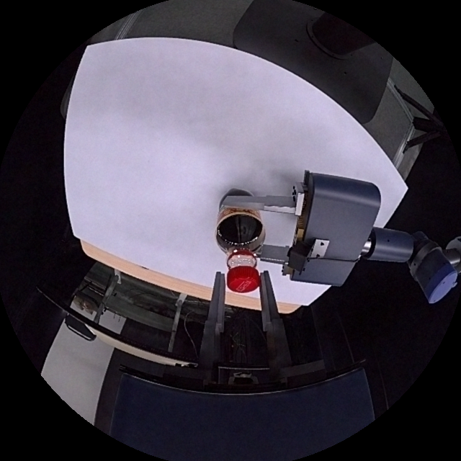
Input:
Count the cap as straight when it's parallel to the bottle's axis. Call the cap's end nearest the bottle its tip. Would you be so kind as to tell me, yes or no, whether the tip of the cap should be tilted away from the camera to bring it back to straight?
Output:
Yes
